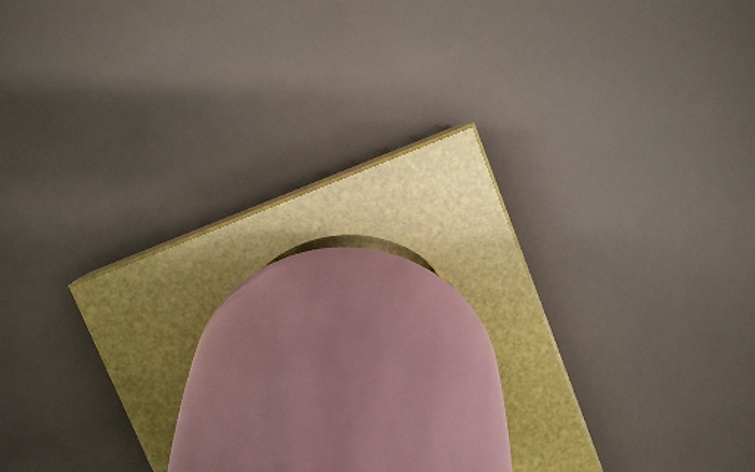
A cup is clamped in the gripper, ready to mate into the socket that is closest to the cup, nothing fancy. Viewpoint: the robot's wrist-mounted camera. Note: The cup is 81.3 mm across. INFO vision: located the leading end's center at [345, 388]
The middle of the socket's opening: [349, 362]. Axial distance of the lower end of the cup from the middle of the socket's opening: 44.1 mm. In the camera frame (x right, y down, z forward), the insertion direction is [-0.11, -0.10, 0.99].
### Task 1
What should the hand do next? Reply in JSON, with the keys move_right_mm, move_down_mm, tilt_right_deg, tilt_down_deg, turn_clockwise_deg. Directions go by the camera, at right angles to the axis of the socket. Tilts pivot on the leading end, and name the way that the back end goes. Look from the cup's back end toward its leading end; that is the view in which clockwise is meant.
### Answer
{"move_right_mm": 4.3, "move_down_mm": 4.6, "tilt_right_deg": 6, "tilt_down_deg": -13, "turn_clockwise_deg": 0}
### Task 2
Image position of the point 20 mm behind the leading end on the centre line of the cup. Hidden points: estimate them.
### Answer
[343, 430]
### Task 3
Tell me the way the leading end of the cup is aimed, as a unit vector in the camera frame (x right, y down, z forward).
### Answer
[-0.01, -0.32, 0.95]
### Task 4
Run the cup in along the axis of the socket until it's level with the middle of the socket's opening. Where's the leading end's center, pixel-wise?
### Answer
[335, 349]
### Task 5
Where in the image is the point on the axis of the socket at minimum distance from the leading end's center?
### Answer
[361, 405]
